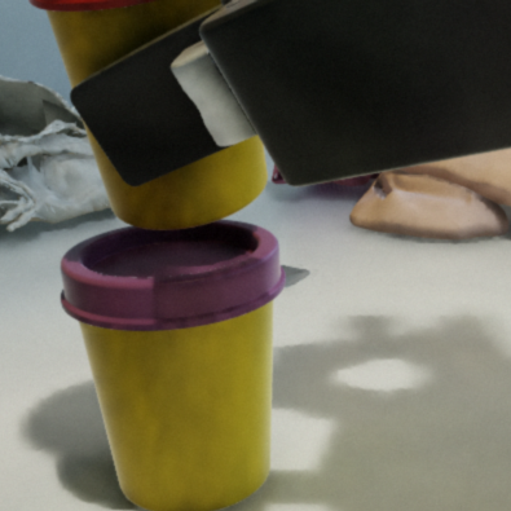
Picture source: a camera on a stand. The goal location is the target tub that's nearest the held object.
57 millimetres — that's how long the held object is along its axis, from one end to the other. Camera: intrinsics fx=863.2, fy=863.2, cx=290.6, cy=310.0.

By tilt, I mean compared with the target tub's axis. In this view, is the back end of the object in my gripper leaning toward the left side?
Yes
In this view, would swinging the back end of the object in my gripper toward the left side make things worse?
Yes
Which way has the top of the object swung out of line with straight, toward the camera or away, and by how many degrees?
Toward the camera, 12°
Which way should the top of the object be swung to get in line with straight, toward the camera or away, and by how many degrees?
Away from the camera, 12°
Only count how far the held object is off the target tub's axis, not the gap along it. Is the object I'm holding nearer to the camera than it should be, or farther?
It's farther than it should be.
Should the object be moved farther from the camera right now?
No
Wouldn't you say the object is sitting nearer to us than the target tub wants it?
No
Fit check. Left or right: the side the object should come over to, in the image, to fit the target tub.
Left
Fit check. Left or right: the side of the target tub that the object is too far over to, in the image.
Right
